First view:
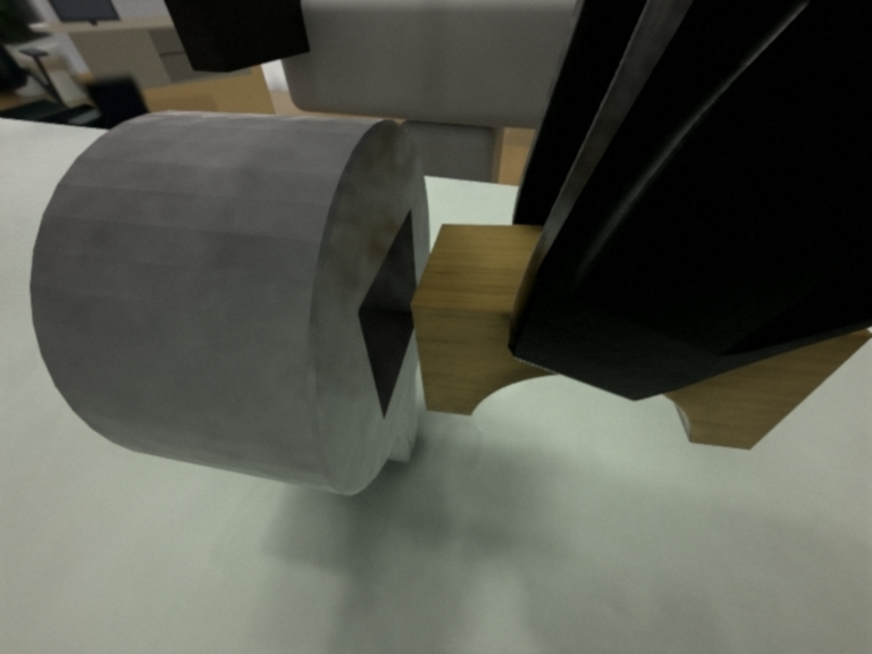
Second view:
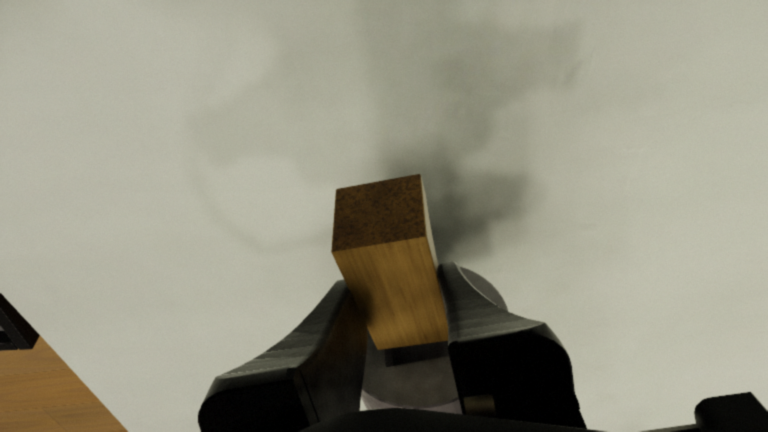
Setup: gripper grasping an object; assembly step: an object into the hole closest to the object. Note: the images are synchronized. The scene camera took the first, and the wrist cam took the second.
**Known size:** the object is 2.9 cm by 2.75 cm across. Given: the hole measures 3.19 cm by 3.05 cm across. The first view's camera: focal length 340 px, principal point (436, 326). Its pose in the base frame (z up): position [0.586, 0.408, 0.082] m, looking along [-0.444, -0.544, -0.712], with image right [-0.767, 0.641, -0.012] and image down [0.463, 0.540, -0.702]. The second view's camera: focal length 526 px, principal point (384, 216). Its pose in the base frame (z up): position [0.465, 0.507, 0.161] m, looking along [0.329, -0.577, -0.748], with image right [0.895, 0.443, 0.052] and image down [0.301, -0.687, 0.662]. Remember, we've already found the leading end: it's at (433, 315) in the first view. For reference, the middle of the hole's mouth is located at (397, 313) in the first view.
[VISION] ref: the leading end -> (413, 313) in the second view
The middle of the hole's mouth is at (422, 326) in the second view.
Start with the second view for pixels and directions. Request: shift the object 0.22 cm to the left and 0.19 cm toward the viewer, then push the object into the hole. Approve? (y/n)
No. That move goes the wrong way. Swing the object's back end 4° away from the viewer, pivoting on its leading end. Roll it 4° anticlockwise, as seen from its back end. Shift the object 0.22 cm to the right and 0.19 cm toward the viewer. Then guide it straight in.
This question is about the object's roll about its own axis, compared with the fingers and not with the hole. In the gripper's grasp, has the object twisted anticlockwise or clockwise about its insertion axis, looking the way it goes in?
Clockwise
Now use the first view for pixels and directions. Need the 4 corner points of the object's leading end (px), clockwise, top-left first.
(442, 222), (447, 320), (425, 411), (409, 306)
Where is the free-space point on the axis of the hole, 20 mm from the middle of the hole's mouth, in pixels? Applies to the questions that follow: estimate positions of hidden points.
(496, 325)
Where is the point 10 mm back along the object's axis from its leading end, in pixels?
(481, 318)
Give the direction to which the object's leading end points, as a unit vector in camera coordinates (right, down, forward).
[-0.98, -0.08, 0.18]
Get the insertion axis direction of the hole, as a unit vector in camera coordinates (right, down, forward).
[-0.98, -0.12, 0.14]
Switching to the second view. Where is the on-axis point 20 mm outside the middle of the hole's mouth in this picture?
(413, 294)
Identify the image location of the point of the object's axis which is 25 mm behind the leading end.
(399, 275)
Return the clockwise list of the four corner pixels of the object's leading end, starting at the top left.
(376, 290), (446, 279), (453, 339), (377, 350)
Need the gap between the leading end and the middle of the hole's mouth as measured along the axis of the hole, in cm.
0.71
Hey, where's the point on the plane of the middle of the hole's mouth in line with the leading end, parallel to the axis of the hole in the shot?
(416, 324)
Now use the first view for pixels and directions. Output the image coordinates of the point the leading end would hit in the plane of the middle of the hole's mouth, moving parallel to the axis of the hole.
(401, 311)
